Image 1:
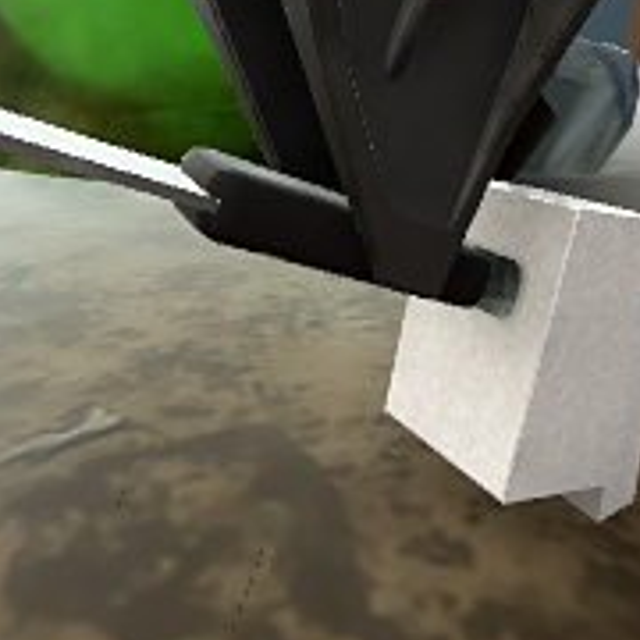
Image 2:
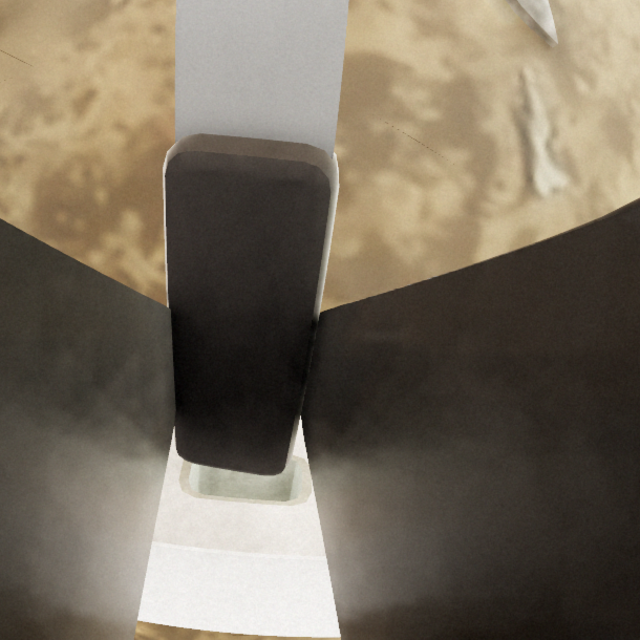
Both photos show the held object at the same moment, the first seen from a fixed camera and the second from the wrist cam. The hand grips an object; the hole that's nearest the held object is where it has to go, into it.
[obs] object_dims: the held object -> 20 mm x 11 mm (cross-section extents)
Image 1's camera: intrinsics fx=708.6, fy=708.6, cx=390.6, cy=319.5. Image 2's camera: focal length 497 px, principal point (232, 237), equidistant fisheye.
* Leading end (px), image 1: (464, 271)
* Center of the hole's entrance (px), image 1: (482, 279)
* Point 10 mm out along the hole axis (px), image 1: (444, 277)
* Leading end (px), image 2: (234, 452)
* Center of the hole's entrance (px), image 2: (246, 475)
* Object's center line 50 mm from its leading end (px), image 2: (251, 184)
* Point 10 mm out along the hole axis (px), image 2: (250, 437)
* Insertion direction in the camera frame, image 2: [-0.05, 0.95, 0.32]
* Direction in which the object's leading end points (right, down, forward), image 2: [-0.04, 0.88, 0.47]
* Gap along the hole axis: 7.6 mm
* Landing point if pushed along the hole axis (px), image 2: (231, 481)
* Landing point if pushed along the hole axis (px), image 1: (493, 273)

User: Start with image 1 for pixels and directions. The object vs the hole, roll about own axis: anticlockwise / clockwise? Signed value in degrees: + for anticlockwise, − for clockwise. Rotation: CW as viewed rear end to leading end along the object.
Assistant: -5

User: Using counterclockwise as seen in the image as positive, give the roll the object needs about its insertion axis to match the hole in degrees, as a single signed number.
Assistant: 5

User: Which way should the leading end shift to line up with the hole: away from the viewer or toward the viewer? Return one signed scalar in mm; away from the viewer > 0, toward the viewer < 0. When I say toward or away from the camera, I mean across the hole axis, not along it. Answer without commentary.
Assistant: 2.9

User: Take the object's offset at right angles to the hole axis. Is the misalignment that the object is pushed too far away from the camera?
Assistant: No

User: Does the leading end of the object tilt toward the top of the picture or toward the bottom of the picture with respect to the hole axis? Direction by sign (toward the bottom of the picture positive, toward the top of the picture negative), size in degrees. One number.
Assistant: 10

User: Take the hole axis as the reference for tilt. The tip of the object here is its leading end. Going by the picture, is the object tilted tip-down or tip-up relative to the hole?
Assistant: tip-down

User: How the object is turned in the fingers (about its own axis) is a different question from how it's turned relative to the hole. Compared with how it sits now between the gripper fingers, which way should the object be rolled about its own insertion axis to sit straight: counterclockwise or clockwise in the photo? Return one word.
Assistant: counterclockwise

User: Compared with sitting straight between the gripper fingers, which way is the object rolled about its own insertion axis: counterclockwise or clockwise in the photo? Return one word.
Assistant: clockwise

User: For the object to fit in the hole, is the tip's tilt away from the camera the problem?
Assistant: Yes

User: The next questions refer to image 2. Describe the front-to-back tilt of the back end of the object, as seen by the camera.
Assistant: Leaning toward the camera
